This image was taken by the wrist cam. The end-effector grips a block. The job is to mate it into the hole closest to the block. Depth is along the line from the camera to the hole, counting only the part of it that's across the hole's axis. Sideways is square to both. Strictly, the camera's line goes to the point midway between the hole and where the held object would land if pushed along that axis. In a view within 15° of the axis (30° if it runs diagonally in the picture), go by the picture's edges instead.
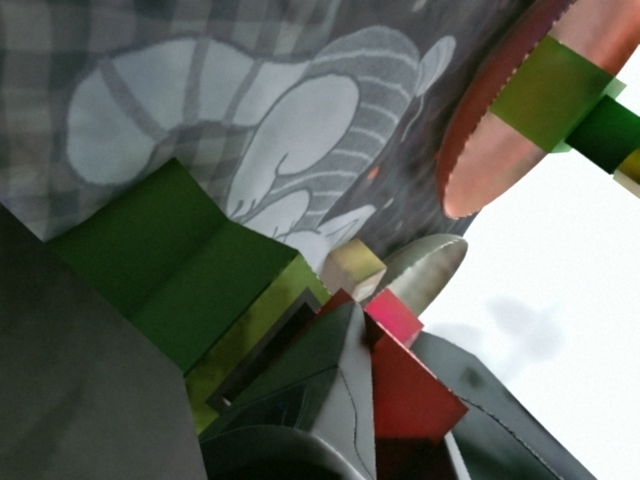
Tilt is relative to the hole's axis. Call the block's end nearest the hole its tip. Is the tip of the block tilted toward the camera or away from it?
away
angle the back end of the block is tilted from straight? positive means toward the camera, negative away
+19.0°
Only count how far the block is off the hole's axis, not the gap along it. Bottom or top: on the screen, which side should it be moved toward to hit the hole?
bottom
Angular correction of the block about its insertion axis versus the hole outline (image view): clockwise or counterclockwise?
clockwise
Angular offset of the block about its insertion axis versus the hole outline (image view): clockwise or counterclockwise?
counterclockwise
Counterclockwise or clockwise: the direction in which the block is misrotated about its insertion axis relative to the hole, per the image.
counterclockwise
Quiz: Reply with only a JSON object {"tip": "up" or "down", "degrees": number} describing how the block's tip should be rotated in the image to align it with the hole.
{"tip": "down", "degrees": 12.6}
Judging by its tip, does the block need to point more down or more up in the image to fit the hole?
down
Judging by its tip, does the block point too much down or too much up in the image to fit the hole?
up
